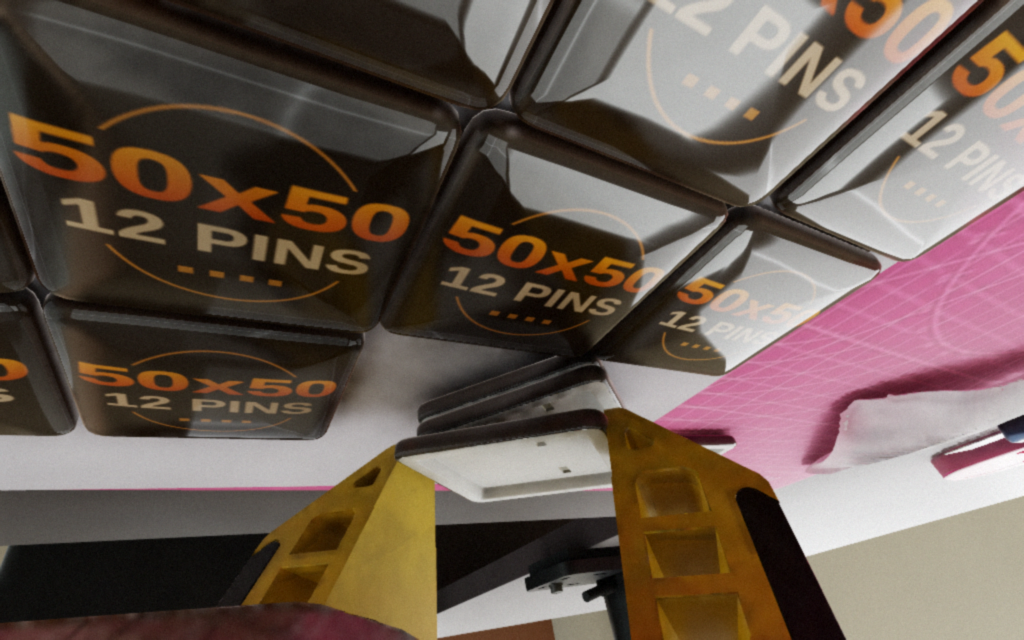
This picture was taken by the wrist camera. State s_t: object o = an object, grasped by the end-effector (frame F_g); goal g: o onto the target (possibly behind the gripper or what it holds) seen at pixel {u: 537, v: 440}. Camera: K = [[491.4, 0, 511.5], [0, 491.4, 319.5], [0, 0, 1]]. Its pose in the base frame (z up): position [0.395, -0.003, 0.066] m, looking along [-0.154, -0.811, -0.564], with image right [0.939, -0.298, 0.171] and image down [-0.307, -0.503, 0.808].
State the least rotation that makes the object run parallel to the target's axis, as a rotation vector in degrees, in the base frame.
[1, 8, 0]

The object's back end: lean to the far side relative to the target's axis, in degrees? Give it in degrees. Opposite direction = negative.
1

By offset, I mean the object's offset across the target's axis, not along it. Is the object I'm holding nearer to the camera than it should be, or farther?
It's nearer than it should be.

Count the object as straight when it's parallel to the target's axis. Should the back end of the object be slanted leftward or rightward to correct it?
It should be slanted rightward.

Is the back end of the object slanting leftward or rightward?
It slants leftward.

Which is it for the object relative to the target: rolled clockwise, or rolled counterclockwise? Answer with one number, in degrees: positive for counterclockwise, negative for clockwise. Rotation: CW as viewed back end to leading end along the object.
-2

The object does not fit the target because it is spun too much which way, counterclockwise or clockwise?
clockwise

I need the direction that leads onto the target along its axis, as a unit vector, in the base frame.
[0.00, 0.00, -1.00]

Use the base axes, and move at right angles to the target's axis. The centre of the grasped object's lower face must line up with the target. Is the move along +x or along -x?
+x

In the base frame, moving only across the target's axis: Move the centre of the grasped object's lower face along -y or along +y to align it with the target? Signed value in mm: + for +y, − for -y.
-7

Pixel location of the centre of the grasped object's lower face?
(524, 448)

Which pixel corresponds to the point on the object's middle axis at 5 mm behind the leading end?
(525, 467)

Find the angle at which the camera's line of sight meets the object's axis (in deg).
72

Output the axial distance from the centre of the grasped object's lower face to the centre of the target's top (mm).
4

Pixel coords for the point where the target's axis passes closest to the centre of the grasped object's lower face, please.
(540, 453)

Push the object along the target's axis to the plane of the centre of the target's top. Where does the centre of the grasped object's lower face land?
(521, 435)

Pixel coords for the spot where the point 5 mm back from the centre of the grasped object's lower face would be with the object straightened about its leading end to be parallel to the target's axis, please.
(528, 467)
